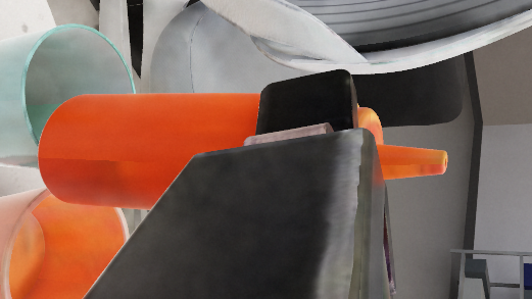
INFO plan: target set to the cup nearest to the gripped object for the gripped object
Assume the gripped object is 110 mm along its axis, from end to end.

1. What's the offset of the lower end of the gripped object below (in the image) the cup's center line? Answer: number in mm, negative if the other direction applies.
+15.4

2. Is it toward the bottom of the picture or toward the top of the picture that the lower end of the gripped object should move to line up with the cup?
up

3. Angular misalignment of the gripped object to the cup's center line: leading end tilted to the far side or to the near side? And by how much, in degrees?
far side, 1 degree

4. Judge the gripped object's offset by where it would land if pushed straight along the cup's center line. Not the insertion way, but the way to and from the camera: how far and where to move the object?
6.3 mm farther from the camera

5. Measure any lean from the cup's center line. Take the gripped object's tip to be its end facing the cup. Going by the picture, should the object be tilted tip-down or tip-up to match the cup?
tip-down

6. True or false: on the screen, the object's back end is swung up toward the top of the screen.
False
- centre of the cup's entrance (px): (86, 99)
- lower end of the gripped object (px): (82, 148)
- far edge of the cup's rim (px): (135, 98)
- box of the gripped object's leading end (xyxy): [35, 93, 122, 203]
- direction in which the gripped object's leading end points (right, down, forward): [-0.92, -0.08, 0.38]
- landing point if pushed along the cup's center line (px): (74, 148)
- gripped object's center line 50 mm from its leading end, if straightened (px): (222, 142)
